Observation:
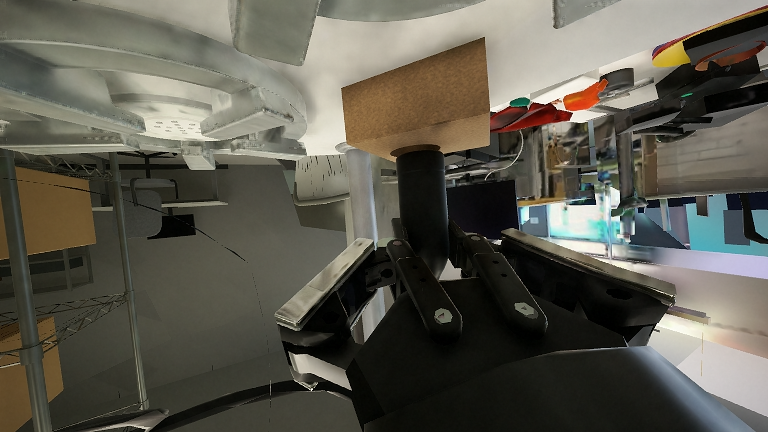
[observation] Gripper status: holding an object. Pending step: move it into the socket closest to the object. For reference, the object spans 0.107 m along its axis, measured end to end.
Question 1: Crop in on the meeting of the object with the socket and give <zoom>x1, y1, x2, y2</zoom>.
<zoom>310, 110, 490, 290</zoom>
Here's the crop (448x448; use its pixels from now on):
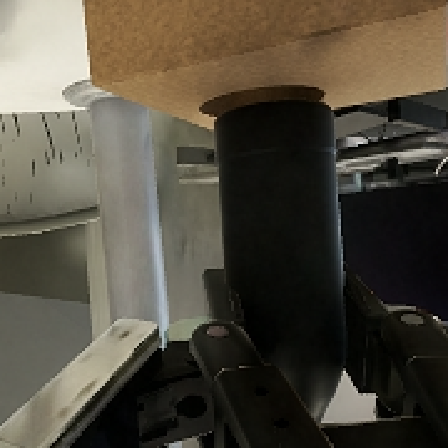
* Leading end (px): [272, 113]
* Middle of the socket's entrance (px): [261, 103]
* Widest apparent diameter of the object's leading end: 120 px
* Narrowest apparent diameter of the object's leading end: 27 px
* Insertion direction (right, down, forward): [-0.09, -0.99, -0.04]
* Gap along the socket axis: 4 mm
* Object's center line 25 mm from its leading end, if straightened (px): [280, 206]
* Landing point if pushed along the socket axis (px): [270, 98]
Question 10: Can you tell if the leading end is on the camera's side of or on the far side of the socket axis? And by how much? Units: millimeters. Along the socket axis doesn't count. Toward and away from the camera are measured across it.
Can't tell exactly from this view: probably between 6 mm to the camera's side and 8 mm to the far side. I'd look again from closer, or from another side.
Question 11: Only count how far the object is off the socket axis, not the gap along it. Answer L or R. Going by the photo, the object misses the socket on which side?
R
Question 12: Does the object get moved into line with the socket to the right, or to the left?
left
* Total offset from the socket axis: 5 mm
